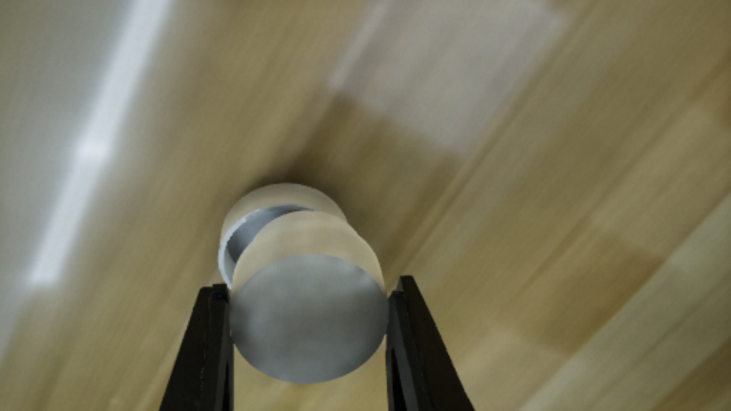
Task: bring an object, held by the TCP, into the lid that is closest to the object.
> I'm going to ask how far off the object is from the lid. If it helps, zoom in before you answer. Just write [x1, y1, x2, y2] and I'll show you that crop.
[180, 100, 450, 370]
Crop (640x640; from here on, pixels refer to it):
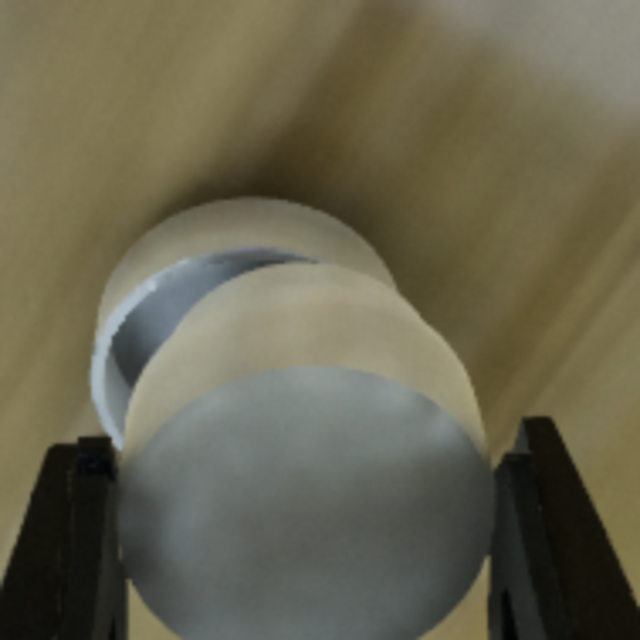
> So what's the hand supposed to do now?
Swing the object's back end 6 degrees away from the camera, pivoting on its leading end. Shift the object 5.0 mm left and 2.8 mm away from the camera. Then guide it straight in.
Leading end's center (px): (301, 389)
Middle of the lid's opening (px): (252, 383)
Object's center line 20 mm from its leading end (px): (307, 503)
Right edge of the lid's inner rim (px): (399, 377)
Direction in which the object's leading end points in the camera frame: [-0.11, -0.43, 0.89]
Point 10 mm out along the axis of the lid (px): (253, 444)
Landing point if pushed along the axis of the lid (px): (300, 360)
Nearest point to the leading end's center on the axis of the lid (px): (253, 413)
